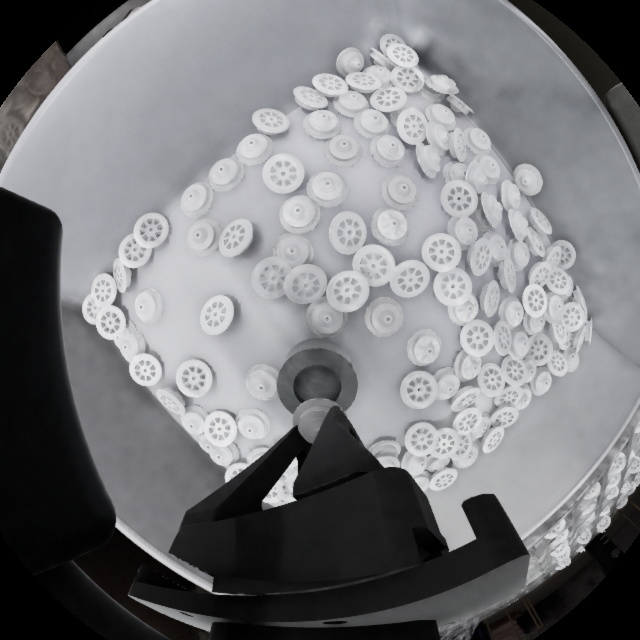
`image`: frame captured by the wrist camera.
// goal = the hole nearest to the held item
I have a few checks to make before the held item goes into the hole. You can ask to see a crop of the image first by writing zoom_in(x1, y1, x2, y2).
zoom_in(230, 350, 350, 470)
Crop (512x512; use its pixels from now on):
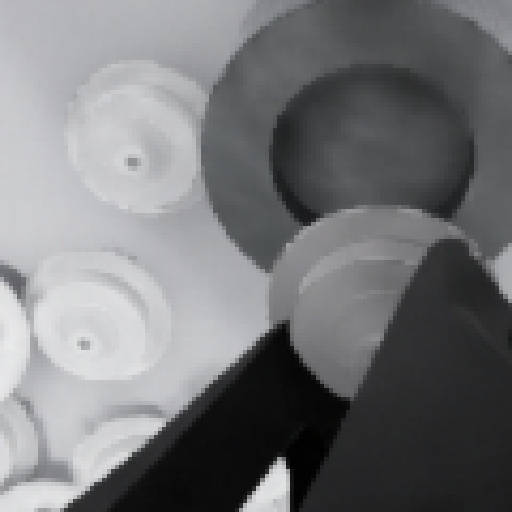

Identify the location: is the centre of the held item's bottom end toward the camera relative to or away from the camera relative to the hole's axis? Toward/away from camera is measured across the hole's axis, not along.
Away

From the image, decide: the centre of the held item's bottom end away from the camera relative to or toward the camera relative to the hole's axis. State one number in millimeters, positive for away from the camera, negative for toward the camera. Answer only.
+6

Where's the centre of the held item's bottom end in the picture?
[383, 302]

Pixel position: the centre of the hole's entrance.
[372, 160]

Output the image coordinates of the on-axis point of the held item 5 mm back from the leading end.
[381, 325]

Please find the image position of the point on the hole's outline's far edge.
[372, 250]

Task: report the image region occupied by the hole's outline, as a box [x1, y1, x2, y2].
[270, 64, 474, 250]

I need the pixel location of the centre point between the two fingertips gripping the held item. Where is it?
[391, 317]

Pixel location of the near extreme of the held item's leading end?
[383, 200]

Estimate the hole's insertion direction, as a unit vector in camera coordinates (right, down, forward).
[-0.01, -0.15, 0.99]

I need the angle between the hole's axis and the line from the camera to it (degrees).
23 deg

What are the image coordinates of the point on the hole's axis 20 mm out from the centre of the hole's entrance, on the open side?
[371, 221]

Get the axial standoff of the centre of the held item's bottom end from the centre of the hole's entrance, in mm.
30 mm

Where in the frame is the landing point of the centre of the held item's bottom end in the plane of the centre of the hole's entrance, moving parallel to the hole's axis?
[382, 199]
